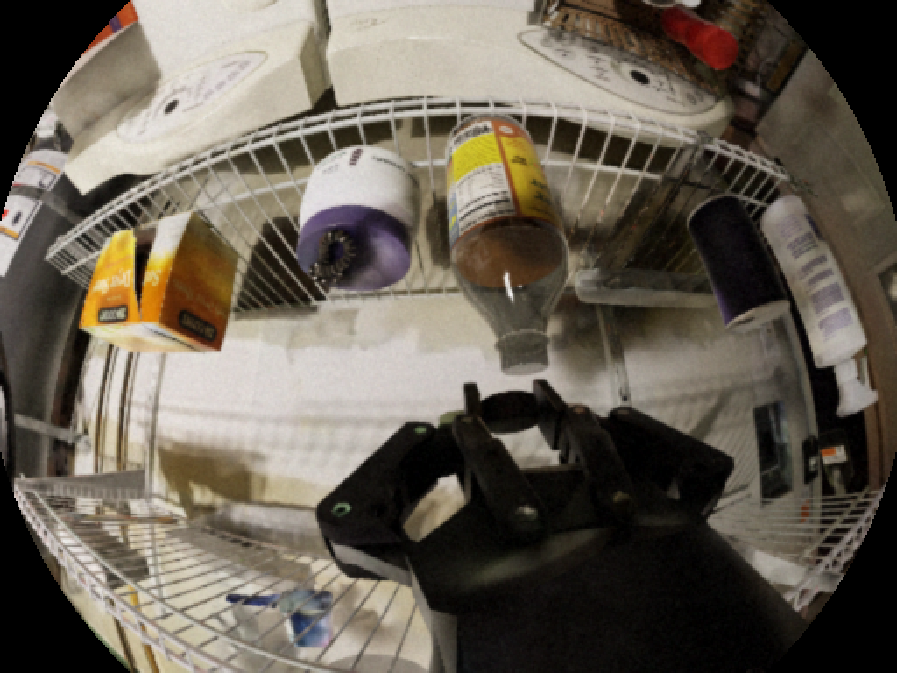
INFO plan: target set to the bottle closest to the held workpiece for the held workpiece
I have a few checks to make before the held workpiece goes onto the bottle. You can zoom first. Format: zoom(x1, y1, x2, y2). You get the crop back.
zoom(440, 300, 620, 480)
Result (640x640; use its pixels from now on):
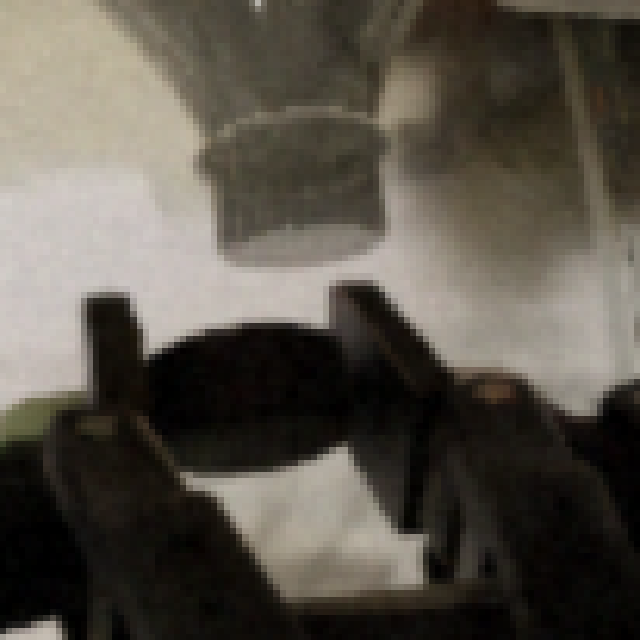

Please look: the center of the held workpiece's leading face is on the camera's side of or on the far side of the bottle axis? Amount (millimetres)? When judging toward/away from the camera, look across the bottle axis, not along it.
Hard to tell from this view: somewhere between 3 mm to the far side and 17 mm to the far side. A closer look or another angle would help.

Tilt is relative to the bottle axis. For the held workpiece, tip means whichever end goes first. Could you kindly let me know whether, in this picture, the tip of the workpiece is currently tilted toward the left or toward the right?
The tip is tilted toward the left.

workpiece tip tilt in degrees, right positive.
-4

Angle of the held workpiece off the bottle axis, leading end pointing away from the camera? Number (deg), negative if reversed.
+12

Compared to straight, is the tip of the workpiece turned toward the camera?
No

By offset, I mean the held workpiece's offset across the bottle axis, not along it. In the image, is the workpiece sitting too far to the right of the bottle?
No

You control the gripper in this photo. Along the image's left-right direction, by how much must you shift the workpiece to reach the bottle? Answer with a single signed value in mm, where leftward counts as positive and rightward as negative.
-10 mm
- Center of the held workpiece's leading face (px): (241, 364)
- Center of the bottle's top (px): (302, 249)
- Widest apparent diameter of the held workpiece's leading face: 209 px
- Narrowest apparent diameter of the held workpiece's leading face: 76 px
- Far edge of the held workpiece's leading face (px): (247, 399)
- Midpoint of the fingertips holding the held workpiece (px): (229, 346)
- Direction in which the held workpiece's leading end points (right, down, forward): [-0.04, -0.83, 0.56]
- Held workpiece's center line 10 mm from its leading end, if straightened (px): (245, 433)
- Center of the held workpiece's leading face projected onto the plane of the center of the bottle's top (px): (234, 267)
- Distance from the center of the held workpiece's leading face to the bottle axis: 12 mm
